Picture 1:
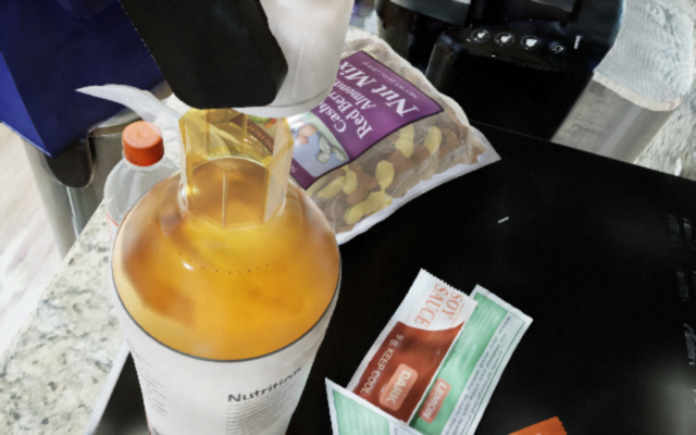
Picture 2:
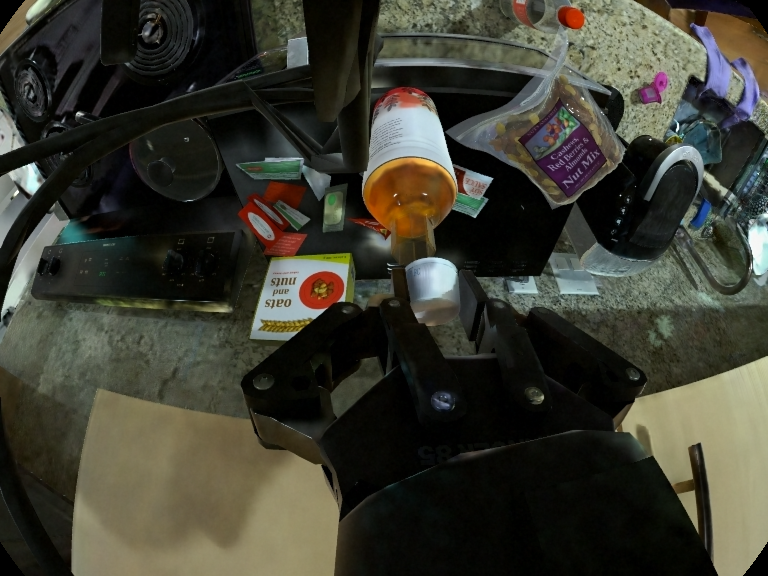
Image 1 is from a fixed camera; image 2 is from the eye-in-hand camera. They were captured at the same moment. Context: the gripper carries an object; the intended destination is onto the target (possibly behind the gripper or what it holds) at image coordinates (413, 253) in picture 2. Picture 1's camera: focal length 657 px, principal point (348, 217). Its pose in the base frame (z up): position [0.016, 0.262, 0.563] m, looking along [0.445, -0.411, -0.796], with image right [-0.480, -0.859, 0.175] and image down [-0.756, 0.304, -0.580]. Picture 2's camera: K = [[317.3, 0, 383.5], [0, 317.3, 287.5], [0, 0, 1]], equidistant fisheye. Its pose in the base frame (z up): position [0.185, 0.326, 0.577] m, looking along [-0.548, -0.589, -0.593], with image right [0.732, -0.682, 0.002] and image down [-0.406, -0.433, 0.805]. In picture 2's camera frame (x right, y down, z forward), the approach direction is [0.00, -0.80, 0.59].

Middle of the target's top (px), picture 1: (237, 130)
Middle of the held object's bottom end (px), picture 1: (266, 62)
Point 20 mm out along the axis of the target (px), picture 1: (241, 60)
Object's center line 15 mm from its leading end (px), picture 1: (273, 5)
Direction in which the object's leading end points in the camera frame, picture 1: [-0.20, 0.54, 0.82]
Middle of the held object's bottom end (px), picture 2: (429, 275)
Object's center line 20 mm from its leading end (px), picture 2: (431, 306)
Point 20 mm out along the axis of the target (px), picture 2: (415, 281)
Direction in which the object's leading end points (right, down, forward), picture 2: [0.04, -0.82, 0.57]
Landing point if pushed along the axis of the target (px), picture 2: (427, 256)
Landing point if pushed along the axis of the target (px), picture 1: (261, 108)
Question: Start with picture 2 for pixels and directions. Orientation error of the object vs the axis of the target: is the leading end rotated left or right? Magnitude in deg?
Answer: Right, 2°
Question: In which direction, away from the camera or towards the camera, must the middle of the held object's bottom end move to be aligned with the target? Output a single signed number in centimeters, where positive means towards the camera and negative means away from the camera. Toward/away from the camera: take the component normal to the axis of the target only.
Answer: 0.4
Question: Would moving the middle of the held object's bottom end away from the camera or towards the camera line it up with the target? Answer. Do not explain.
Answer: Towards
